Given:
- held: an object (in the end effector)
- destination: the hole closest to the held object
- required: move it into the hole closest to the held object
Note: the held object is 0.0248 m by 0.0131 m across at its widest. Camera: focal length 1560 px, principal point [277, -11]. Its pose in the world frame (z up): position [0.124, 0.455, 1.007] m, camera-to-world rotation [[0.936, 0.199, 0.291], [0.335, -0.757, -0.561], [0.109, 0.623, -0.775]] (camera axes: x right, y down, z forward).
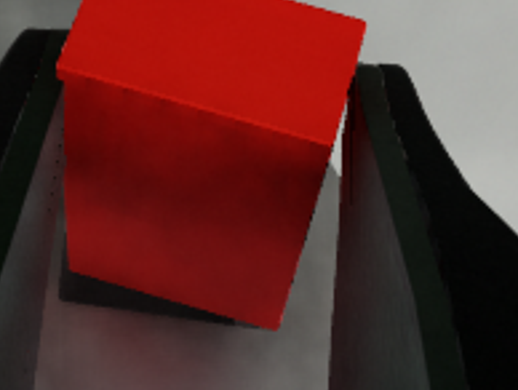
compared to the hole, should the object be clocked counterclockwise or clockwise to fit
counterclockwise
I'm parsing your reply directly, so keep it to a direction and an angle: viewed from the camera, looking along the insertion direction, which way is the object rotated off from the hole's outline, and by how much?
clockwise 14°
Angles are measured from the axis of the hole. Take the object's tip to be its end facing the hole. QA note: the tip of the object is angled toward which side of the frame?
Right
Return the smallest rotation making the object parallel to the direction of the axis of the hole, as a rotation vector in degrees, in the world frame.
[-1, 6, -14]
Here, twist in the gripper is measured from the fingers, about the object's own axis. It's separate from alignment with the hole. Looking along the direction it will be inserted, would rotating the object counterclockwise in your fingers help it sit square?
Yes
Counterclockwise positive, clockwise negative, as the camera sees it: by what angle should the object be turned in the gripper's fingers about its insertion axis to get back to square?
12°
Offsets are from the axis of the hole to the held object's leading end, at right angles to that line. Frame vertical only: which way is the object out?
Toward the bottom
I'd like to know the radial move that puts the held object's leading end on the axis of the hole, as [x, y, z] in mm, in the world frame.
[-0.6, 0.2, -0.6]
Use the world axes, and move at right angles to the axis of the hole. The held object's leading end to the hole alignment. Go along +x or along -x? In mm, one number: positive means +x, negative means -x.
-0.6
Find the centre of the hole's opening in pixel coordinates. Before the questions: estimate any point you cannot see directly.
[172, 257]
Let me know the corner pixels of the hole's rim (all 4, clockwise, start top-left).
[69, 182], [278, 217], [275, 332], [57, 300]
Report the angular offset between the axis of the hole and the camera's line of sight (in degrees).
26
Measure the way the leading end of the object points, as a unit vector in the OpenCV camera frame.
[-0.09, 0.50, 0.86]
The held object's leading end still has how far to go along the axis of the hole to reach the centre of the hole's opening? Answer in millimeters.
4.5 mm
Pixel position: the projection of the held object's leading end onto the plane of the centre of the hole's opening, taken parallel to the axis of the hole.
[177, 262]
